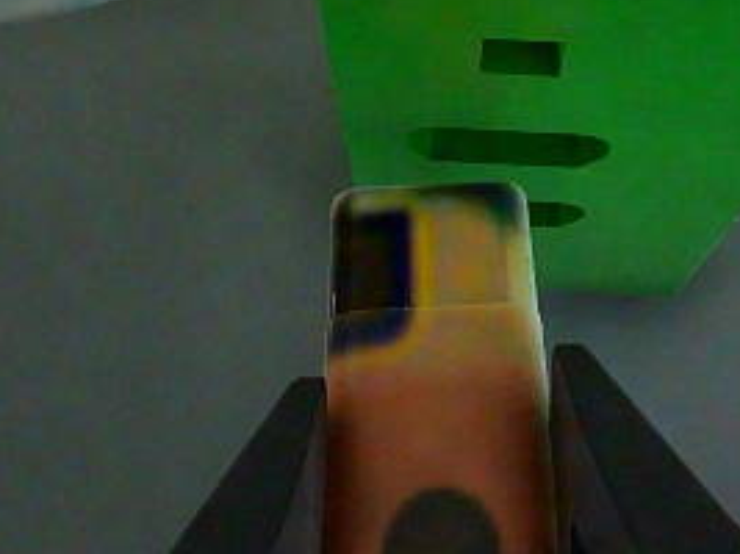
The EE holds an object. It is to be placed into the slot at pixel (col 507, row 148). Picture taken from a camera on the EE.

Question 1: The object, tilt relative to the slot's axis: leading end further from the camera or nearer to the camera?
further

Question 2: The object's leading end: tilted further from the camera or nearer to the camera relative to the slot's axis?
further

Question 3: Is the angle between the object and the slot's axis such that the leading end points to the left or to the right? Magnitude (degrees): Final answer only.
6° left

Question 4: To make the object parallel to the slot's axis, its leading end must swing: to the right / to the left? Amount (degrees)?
6° right

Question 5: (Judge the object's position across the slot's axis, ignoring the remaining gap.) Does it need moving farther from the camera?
Yes.

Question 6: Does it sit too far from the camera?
No.
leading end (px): (429, 199)
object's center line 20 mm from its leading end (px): (435, 379)
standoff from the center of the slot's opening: 7.2 mm
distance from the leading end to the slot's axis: 9.1 mm
